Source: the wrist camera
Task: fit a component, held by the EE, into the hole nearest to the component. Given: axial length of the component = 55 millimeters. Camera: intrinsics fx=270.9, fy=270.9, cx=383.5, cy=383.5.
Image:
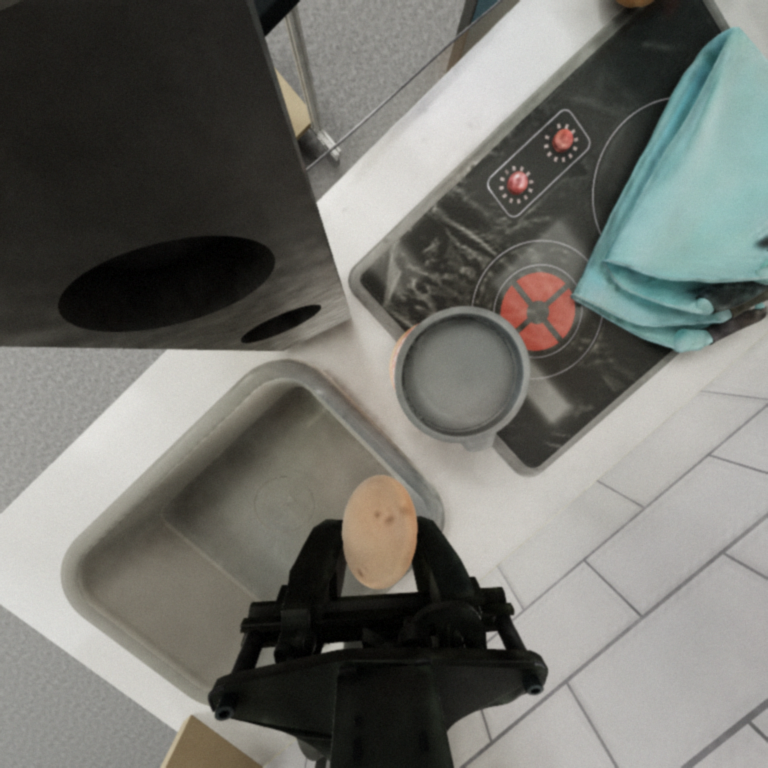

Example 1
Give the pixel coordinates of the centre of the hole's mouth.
(282, 324)

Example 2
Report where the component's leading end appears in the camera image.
(381, 477)

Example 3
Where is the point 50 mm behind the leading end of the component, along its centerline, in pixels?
(378, 570)

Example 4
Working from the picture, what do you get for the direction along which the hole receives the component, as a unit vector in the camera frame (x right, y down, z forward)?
[-0.44, -0.89, -0.14]

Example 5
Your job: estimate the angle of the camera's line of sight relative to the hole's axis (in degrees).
78°

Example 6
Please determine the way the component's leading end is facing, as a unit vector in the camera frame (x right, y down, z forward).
[0.04, -0.99, -0.15]

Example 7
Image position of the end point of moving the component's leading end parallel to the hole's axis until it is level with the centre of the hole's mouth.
(300, 322)

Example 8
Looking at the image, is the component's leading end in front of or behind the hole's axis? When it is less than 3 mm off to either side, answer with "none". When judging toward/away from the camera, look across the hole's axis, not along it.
behind

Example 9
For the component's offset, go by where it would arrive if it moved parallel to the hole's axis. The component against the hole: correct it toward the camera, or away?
toward the camera

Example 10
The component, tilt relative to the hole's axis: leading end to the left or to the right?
right
